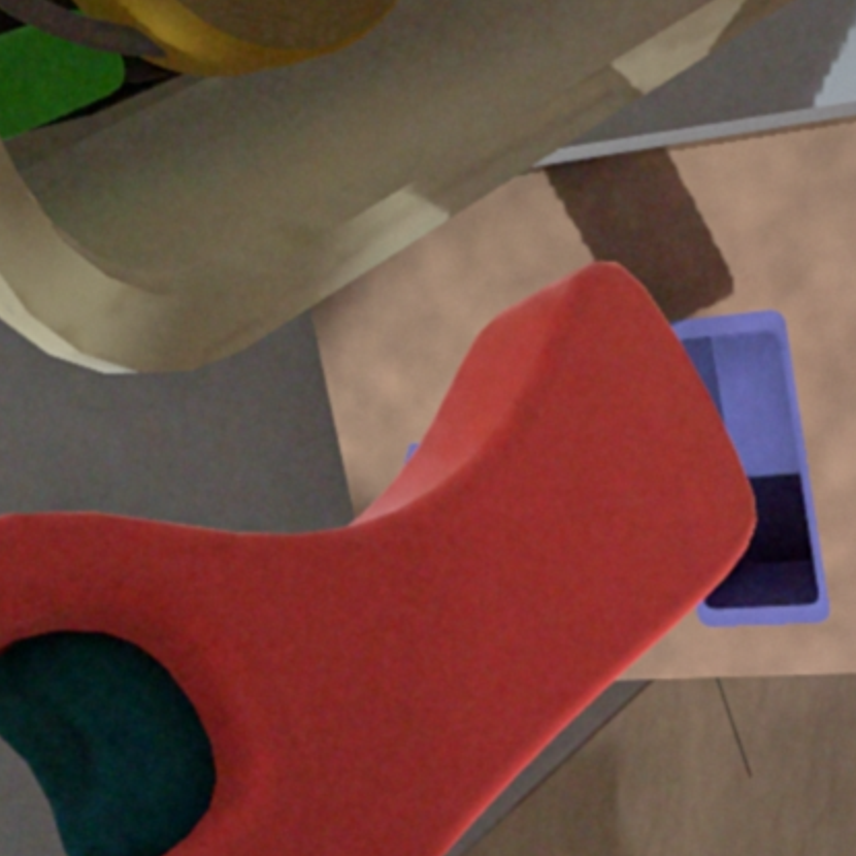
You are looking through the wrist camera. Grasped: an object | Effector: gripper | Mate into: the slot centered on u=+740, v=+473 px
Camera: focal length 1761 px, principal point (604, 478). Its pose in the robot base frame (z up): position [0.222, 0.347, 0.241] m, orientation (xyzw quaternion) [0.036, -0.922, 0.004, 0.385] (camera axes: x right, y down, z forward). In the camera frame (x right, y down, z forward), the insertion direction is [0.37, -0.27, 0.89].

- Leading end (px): (651, 407)
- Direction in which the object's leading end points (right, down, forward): [0.34, -0.28, 0.90]
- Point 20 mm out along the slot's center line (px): (689, 518)
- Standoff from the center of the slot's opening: 25.8 mm
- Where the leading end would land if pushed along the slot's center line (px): (721, 360)
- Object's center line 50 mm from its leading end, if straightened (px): (458, 537)

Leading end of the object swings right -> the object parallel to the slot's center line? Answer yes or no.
Yes

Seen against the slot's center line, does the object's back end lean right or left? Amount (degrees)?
Right, 2 degrees

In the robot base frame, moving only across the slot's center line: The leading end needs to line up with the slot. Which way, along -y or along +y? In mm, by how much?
+y, 14.1 mm

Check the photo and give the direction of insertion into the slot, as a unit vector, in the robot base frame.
[-0.87, -0.32, -0.37]

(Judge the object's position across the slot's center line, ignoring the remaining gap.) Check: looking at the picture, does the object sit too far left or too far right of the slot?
Too far left

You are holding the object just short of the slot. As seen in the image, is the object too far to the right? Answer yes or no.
No

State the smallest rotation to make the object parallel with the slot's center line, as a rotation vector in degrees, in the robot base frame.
[0, 2, -1]

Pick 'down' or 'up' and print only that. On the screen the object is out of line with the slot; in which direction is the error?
up

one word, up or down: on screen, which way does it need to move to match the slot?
down

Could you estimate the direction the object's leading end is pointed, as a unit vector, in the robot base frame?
[-0.86, -0.33, -0.39]

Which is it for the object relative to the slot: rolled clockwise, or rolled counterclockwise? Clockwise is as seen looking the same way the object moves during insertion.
Counterclockwise

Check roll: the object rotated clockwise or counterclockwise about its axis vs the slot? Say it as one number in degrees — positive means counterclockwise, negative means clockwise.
20

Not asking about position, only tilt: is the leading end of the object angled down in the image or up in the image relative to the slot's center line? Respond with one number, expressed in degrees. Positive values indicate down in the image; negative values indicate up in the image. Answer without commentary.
0
